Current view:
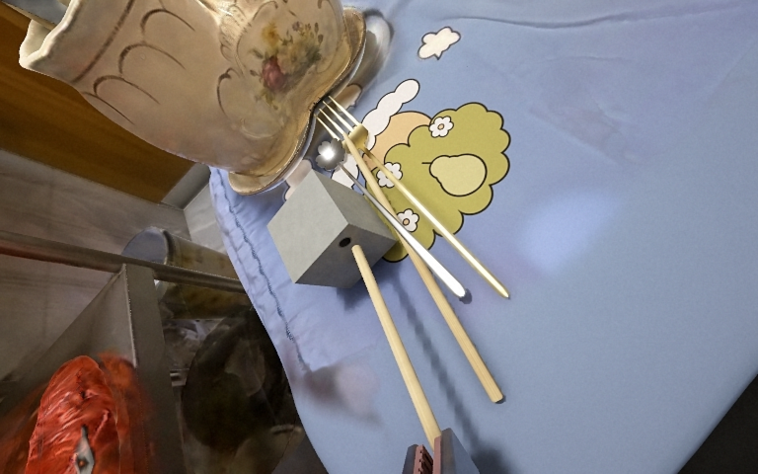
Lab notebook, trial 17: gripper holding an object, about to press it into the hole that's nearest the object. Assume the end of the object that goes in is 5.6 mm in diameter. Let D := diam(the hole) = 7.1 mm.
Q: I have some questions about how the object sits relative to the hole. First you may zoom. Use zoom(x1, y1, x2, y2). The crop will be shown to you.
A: zoom(280, 180, 380, 280)
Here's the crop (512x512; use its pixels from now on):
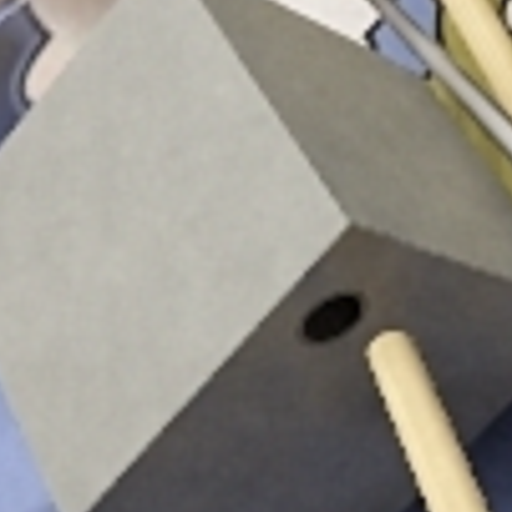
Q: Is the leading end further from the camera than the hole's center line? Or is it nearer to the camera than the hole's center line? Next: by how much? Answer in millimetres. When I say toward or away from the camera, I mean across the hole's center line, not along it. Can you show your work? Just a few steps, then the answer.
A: Leading end at (387, 341), hole at (332, 318)
Gap along the axis ≈ 3.0 mm
Pushed straight in, it lands at (374, 322)
Its miss has a component of 25.6 px further from the camera
Scale that way ≈ 4.86 px/mm
Offset = 25.6 / 4.86 = 5.3 mm
So: Further, 5.3 mm
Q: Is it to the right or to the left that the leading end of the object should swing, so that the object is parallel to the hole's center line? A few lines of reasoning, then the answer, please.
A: Leading end at (387, 341)
10 mm back along its center line: (417, 412)
If it were straight, that would be at (429, 406)
The difference has a component of 13.7 px to the left
At about 9.21 px/mm, that's 13.7 / 9.21 = 1.5 mm
Its rear end leans asin(1.5 / 10) = 9° that way, so its leading end points to the right
So: Left
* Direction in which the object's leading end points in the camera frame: [-0.37, -0.76, 0.53]
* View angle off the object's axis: 58 degrees
